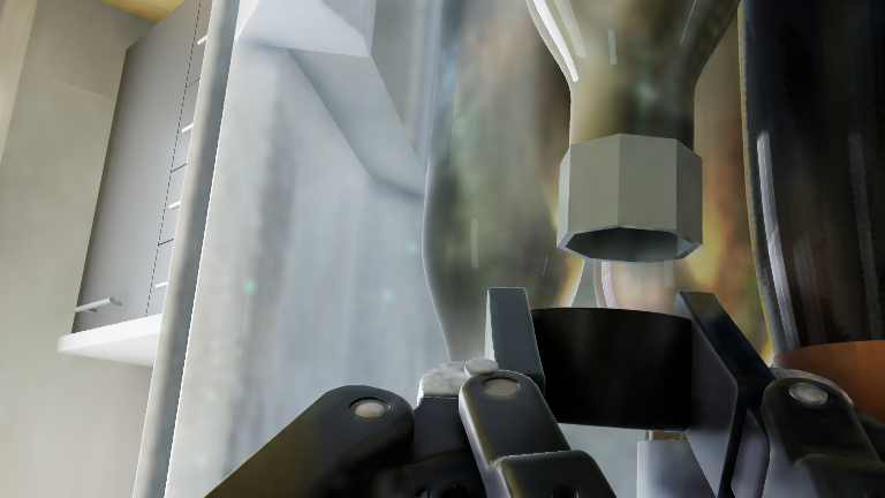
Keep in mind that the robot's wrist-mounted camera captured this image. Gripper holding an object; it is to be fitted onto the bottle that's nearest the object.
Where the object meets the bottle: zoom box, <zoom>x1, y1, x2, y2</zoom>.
<zoom>480, 150, 770, 440</zoom>
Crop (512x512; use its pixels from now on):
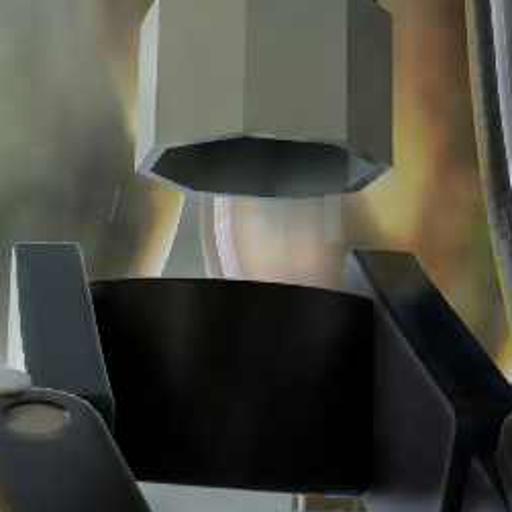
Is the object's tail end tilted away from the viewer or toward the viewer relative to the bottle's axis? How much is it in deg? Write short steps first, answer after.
If it were straight, the object would be seen about 79° from end-on
It's seen about 85° from end-on
Its tail end leans 85 - 79 = 6° away from the viewer, so its leading end points toward the viewer
Final answer: away, 6 deg
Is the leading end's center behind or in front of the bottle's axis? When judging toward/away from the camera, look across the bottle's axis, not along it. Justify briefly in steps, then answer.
Leading end at [224, 293], bottle at [258, 170]
Gap along the axis ≈ 11.3 mm
Pushed straight on, it lands at [226, 189]
Its miss has a component of 18.8 px away from the viewer
Scale that way ≈ 2.49 px/mm
Offset = 18.8 / 2.49 = 7.6 mm
Final answer: behind
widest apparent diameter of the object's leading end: 301 px
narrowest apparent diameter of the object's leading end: 28 px
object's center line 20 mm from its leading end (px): [217, 487]
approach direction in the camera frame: [0.07, -0.96, 0.26]
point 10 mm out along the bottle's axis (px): [257, 266]
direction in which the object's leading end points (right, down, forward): [0.07, -0.98, 0.16]
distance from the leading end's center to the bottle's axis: 8.2 mm
